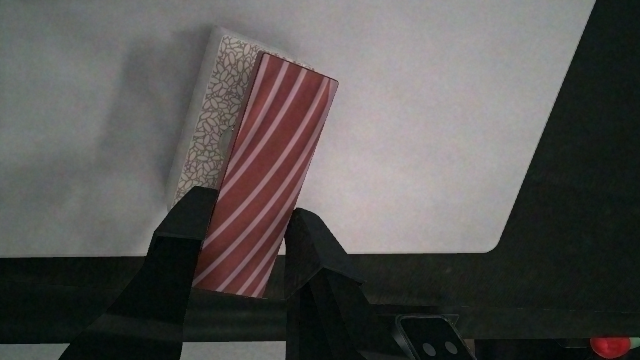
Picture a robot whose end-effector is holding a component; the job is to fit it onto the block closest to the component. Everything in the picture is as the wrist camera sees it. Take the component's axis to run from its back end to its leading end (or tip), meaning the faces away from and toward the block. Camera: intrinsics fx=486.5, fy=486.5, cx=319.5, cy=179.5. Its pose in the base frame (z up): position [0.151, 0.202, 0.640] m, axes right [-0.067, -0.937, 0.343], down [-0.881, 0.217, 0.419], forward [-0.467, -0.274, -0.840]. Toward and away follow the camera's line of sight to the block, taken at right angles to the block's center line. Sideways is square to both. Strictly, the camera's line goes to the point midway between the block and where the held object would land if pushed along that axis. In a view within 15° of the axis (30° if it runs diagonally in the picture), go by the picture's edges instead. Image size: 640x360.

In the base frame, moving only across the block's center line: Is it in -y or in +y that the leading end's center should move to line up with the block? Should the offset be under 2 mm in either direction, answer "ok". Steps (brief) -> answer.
Move right ≈ 0.0 mm, along [0.33, -0.94, 0.00]
Move away from the camera ≈ -1.8 mm, along [-0.94, -0.33, 0.00]
y: 0.0 × -0.94 + -1.8 × -0.33 = 0.6 mm
=> ok
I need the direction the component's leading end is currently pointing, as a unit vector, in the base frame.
[-0.14, -0.06, -0.99]
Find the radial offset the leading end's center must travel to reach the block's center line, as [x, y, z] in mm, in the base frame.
[1.7, 0.6, 0.0]
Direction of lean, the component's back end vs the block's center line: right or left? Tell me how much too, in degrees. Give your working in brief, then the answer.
Leading end at (258, 176)
10 mm back along its center line: (263, 186)
If it were straight, that would be at (265, 189)
The difference has a component of 0.4 px left
At about 3.27 px/mm, that's 0.4 / 3.27 = 0.1 mm
Its back end leans asin(0.1 / 10) = 1° that way, so its leading end points right
=> Left, 1°
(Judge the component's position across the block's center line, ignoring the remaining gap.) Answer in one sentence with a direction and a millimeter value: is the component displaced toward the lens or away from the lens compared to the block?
It is displaced 1.8 mm away from the lens.
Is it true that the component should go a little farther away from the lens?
No
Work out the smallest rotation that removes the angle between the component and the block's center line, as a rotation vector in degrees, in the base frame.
[3, -8, 0]
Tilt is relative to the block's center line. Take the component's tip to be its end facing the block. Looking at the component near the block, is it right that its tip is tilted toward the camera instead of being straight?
No
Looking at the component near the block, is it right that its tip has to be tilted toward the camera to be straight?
Yes
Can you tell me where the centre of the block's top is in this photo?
(240, 145)
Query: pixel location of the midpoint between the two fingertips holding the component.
(252, 201)
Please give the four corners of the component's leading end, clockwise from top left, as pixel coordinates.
(258, 49), (331, 75), (258, 285), (188, 272)
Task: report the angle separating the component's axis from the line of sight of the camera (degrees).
20°
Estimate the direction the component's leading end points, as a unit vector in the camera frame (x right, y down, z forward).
[-0.27, -0.31, 0.91]
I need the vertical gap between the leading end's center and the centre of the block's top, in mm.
24.2 mm
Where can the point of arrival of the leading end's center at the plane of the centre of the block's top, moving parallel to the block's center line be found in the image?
(242, 149)
